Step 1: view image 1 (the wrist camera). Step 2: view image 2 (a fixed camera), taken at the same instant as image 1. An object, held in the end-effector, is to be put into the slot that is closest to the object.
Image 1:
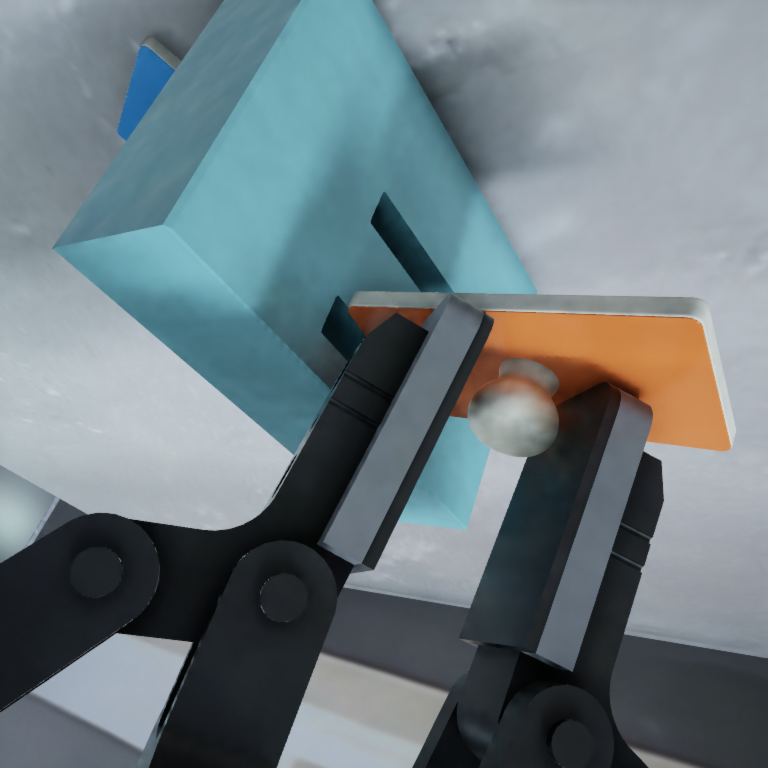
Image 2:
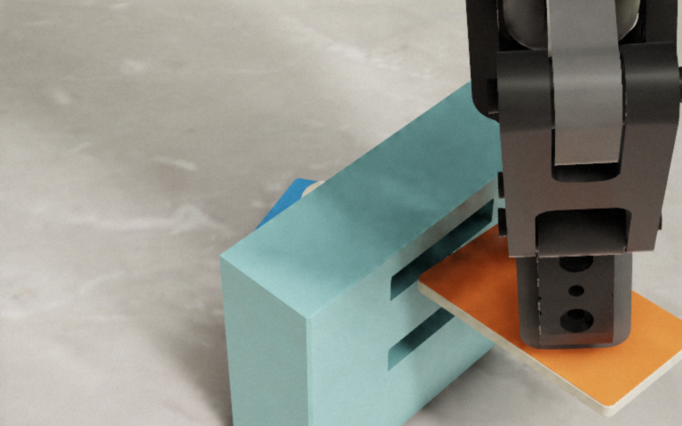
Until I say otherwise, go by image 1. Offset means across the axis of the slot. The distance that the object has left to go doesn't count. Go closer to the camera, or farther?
Farther.
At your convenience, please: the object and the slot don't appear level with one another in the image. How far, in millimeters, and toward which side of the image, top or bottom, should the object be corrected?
Toward the bottom, 3 mm
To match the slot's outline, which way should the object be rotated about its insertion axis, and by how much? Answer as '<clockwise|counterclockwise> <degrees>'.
counterclockwise 2
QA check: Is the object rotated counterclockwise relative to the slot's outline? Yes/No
No
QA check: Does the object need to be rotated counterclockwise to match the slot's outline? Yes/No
Yes
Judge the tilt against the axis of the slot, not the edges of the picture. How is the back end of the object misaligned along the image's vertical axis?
Tilted down
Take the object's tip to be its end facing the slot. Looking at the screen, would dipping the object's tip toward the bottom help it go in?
Yes
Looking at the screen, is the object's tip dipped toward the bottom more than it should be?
No
